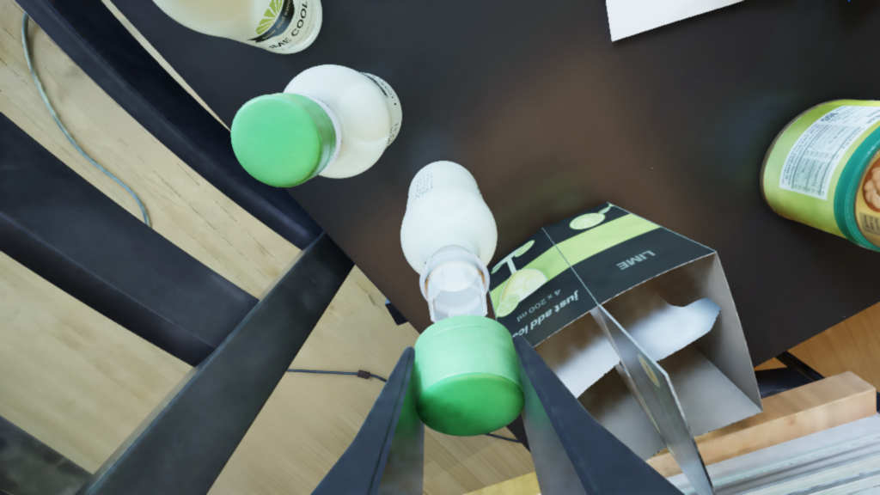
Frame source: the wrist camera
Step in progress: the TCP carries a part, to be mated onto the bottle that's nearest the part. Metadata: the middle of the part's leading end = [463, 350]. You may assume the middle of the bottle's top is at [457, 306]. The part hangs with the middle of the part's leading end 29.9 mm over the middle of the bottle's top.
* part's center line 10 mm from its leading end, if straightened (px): [467, 376]
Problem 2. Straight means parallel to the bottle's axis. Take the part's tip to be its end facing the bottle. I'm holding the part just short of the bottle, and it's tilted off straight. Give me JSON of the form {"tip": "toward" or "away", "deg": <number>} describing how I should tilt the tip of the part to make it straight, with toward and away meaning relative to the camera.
{"tip": "away", "deg": 14}
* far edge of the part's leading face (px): [467, 380]
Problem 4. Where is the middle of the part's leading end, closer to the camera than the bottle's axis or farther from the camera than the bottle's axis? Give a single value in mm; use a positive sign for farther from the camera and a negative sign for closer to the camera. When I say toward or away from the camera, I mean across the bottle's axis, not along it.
-4.6
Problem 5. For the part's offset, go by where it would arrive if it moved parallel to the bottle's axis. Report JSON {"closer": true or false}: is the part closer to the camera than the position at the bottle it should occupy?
{"closer": true}
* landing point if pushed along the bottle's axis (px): [456, 294]
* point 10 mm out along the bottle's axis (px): [460, 323]
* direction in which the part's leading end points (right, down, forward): [-0.05, -0.57, 0.82]
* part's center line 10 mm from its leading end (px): [468, 383]
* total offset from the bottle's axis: 4.6 mm
